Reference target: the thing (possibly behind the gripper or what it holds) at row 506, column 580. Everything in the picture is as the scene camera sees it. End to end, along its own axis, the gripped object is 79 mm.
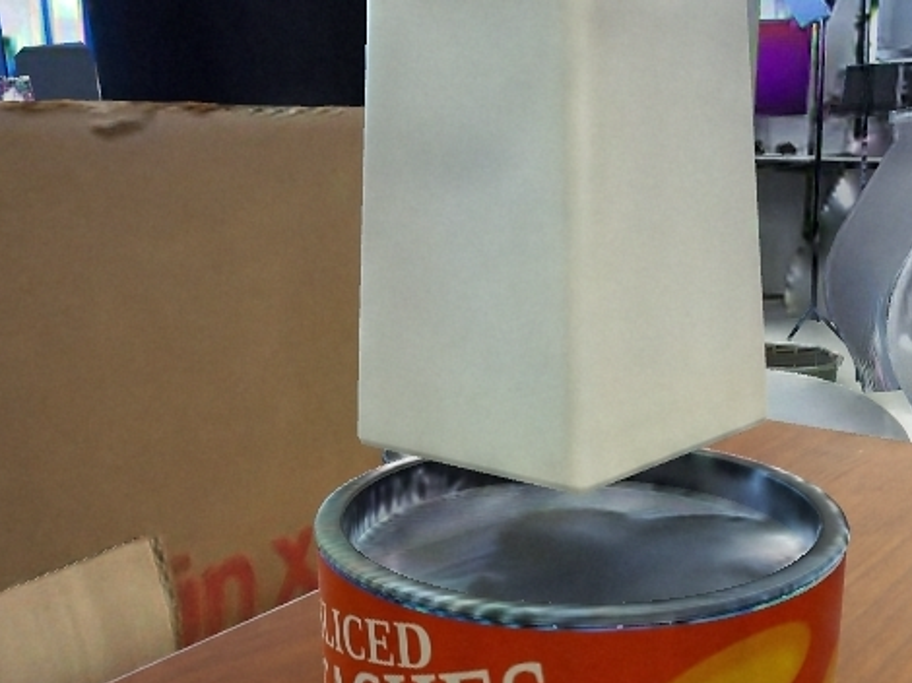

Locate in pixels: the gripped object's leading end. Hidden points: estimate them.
(565, 435)
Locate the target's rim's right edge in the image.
(816, 508)
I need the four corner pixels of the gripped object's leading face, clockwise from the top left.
(352, 446), (553, 389), (773, 424), (582, 501)
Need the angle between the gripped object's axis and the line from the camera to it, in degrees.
75.0°
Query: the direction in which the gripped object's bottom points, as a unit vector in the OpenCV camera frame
[0.03, 0.96, 0.28]
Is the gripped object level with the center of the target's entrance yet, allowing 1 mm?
no
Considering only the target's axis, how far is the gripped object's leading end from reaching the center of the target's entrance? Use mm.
10.2 mm
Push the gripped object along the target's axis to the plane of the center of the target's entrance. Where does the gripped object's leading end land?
(565, 517)
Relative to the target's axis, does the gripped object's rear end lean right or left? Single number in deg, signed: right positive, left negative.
-2.2
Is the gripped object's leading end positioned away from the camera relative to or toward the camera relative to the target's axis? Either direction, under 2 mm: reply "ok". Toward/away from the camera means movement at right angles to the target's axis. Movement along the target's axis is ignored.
toward
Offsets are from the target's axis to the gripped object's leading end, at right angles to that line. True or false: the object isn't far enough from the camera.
True
